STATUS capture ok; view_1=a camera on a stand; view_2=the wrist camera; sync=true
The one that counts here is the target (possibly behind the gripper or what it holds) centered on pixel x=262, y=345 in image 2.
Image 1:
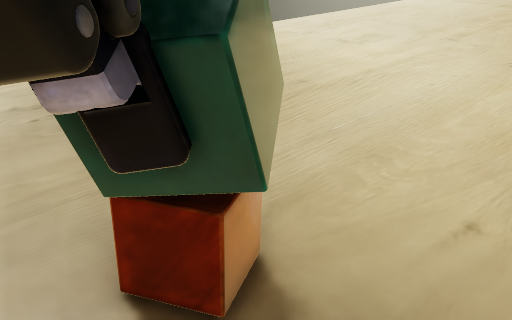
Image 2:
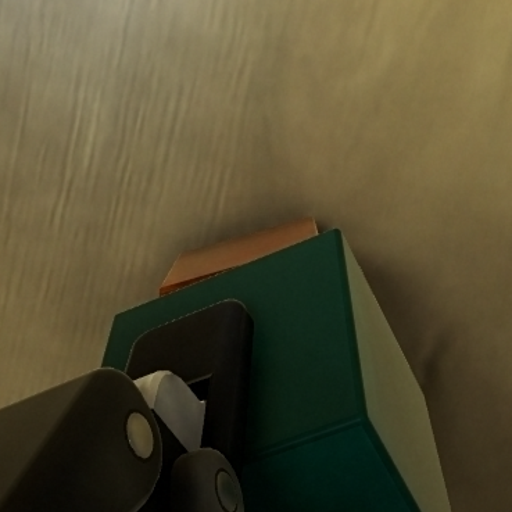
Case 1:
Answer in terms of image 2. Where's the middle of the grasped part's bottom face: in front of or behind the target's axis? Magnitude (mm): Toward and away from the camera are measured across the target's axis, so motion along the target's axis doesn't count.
2.3 mm in front

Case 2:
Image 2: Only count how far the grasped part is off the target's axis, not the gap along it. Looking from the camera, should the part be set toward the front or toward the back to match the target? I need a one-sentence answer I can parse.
It should be set toward the back.

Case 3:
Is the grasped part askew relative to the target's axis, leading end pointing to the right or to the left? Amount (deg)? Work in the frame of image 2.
1° left

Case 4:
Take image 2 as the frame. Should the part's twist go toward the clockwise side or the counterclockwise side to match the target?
clockwise

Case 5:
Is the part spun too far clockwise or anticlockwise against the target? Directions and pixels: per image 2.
anticlockwise

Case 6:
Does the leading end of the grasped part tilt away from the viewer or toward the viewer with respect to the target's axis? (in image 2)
toward

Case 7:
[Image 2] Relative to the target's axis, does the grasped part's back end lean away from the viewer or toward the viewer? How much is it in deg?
22° away
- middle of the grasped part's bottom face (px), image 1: (200, 137)
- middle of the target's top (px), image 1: (190, 174)
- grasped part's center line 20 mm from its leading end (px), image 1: (182, 87)
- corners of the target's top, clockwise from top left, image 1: (105, 192), (165, 143), (264, 159), (222, 214)
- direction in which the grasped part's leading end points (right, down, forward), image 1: [0.19, 0.70, 0.68]
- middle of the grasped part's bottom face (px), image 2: (275, 356)
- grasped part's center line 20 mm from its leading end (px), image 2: (275, 427)
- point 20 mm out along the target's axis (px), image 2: (260, 377)
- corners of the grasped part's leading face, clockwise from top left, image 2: (112, 313), (338, 224), (425, 395), (223, 466)
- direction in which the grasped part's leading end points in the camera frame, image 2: [-0.04, -0.48, 0.87]
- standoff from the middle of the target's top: 13.4 mm
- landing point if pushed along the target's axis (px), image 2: (276, 336)
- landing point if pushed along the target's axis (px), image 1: (201, 174)

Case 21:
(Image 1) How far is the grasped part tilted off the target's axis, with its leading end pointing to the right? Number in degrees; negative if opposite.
14

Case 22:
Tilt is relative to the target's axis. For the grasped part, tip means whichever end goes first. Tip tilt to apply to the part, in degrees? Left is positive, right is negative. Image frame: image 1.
+14°

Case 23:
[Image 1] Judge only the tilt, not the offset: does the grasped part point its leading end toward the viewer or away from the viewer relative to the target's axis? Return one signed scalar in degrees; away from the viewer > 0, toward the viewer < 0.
17

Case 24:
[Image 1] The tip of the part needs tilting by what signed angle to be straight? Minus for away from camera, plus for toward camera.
+17°
